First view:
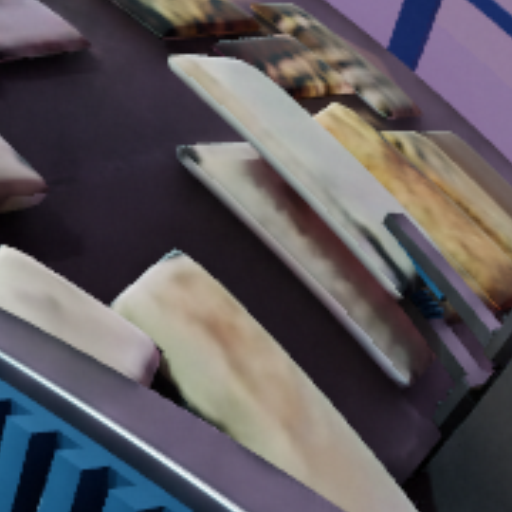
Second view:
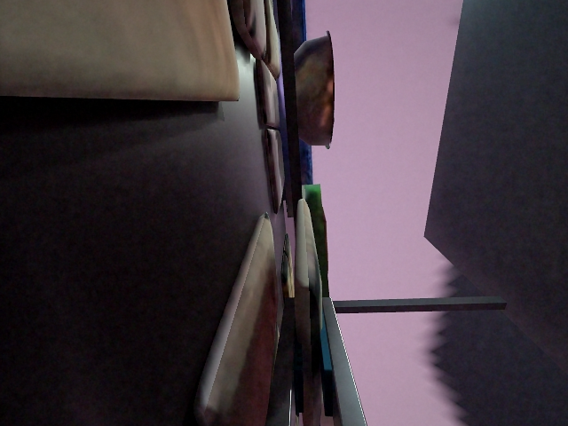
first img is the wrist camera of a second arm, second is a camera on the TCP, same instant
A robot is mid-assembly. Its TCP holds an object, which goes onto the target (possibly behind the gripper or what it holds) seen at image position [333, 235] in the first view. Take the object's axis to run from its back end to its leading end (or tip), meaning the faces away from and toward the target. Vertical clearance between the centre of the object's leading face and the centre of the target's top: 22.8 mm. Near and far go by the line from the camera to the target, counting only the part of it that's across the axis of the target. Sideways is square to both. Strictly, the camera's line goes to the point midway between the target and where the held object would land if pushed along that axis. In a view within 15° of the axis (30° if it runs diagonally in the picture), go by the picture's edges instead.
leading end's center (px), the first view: [310, 173]
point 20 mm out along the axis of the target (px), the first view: [351, 204]
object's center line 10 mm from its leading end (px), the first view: [319, 157]
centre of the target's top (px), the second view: [269, 316]
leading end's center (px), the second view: [297, 274]
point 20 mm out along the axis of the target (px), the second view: [295, 316]
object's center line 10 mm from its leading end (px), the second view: [310, 274]
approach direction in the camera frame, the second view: [-0.99, 0.06, 0.08]
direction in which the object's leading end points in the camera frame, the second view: [-1.00, 0.04, 0.08]
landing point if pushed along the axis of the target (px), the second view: [269, 275]
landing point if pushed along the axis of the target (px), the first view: [290, 209]
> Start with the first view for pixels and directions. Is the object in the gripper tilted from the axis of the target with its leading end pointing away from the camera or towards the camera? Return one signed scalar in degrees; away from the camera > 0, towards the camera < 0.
-1
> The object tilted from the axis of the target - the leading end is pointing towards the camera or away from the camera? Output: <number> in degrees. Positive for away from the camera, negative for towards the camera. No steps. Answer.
-1
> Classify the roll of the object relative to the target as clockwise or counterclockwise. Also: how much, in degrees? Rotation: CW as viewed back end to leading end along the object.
6° clockwise
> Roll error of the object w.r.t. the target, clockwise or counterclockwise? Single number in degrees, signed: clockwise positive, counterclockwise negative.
6
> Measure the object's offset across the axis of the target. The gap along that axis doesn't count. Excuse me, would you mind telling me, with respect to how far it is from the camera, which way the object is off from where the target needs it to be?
Too near the camera
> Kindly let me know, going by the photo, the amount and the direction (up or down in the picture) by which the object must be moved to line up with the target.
Down, 27.3 mm
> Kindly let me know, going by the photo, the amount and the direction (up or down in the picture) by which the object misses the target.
Up, 27.3 mm
